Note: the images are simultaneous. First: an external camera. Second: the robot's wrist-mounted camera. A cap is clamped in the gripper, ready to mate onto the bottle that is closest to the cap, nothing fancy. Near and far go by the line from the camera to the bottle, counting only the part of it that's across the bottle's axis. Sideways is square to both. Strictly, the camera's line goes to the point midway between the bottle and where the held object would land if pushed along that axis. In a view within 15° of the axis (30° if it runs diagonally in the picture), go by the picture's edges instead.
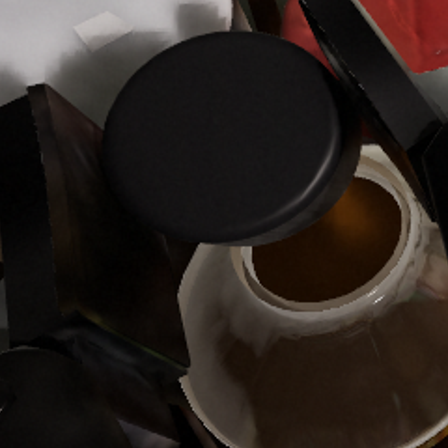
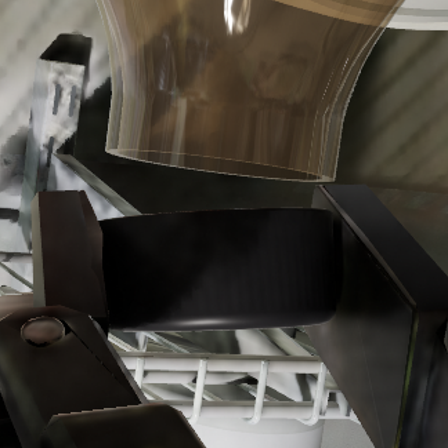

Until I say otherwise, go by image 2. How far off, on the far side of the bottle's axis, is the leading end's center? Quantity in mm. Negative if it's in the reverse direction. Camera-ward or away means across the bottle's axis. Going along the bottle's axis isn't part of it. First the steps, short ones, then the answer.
Image 2: leading end at [210, 216], bottle at [218, 165]
Image 1: leading end at [257, 145], bottle at [323, 226]
Let g be the gap along the axis, d the offset away from image 2's camera, and s the offset to the right in image 2
s ≈ -0.1 mm
In image 2 it looks 6.6 mm out along the axis: 1.0 g - 0.07 d = 6.6
In image 1 it looks 15.4 mm out along the axis: 0.34 g + 0.91 d - 0.24 s = 15.4
Solving: g = 7.6 mm, d = 14.1 mm
Answer: 14.1

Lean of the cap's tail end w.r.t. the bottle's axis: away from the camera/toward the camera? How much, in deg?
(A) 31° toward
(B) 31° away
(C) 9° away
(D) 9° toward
D

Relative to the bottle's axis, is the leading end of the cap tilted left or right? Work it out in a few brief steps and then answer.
Leading end at [210, 216]
10 mm back along its center line: [213, 295]
If it were straight, that would be at [199, 293]
The difference has a component of 14.9 px right
At about 7.96 px/mm, that's 14.9 / 7.96 = 1.9 mm
Its tail end leans asin(1.9 / 10) = 11° that way, so its leading end points left
Answer: left
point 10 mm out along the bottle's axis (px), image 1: [313, 205]
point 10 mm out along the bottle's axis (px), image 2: [206, 250]
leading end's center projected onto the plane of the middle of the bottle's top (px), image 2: [219, 157]
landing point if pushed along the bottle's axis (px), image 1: [267, 164]

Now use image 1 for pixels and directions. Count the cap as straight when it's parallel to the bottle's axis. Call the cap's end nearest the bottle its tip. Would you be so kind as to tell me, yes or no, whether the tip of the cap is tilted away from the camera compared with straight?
Yes
